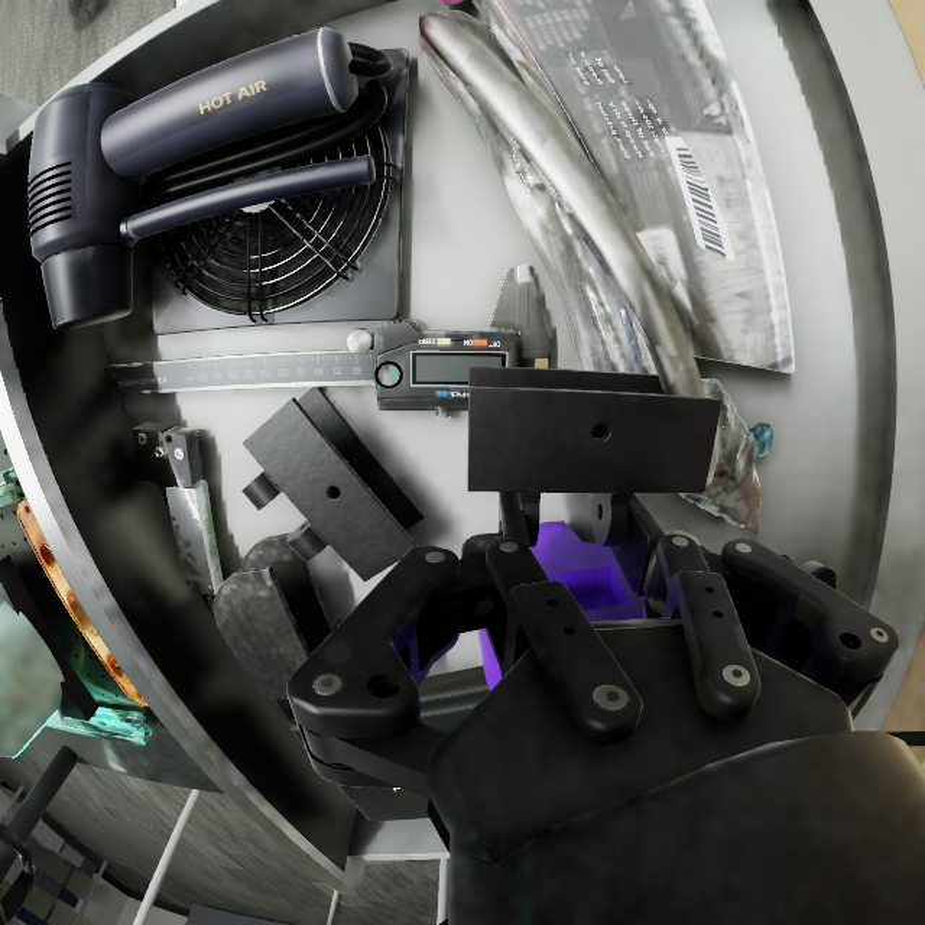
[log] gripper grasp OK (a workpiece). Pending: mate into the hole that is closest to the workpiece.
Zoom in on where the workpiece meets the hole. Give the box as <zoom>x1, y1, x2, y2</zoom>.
<zoom>370, 320, 770, 720</zoom>
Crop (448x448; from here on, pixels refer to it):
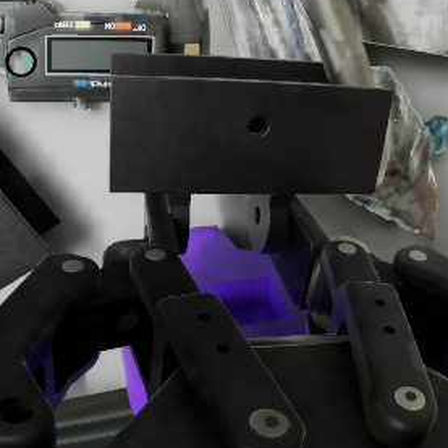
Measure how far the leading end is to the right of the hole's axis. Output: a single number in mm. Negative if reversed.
-2.0
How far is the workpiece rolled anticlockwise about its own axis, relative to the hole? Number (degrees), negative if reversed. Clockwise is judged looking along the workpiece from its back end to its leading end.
0.0
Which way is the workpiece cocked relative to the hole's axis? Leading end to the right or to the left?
left
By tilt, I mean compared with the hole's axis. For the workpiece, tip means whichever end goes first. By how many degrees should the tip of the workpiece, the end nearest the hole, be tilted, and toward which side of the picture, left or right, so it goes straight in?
9.3° to the right
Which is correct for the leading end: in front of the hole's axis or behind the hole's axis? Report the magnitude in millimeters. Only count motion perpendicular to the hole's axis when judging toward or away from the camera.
behind, 0.4 mm
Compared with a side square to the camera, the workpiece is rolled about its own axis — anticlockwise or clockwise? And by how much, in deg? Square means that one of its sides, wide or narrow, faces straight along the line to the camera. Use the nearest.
anticlockwise, 14.2°
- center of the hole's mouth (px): (225, 303)
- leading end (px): (217, 248)
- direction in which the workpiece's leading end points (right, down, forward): [-0.02, 0.93, 0.38]
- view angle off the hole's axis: 54.2°
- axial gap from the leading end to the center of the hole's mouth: 21.2 mm
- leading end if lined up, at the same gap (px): (223, 249)
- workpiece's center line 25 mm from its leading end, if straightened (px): (212, 175)
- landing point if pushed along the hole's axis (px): (219, 303)
